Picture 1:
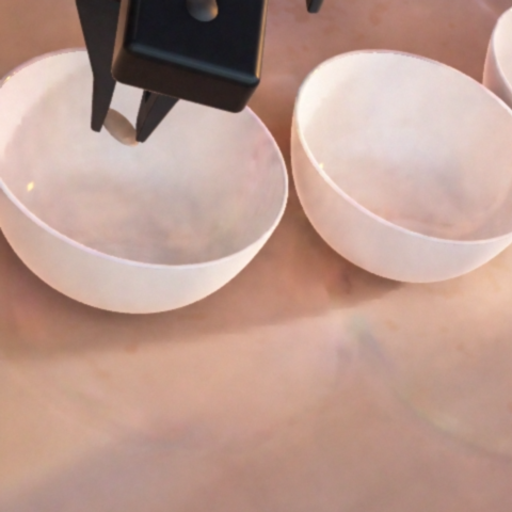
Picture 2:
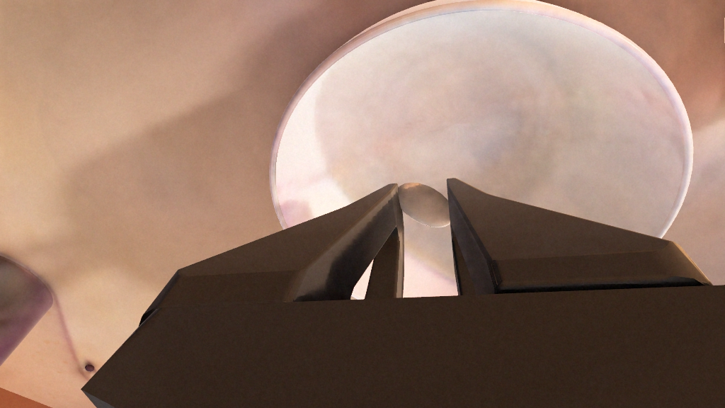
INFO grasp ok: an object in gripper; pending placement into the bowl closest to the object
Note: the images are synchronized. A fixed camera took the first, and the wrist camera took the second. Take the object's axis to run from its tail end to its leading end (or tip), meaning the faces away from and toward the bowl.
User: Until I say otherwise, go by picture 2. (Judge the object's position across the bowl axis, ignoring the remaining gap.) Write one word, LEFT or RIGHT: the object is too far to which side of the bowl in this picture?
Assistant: LEFT
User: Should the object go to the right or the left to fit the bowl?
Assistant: It should go to the right.
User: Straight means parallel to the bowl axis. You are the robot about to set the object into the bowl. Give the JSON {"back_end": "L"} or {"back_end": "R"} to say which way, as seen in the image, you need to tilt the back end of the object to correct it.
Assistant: {"back_end": "L"}
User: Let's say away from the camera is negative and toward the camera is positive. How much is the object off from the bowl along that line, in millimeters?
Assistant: +6 mm
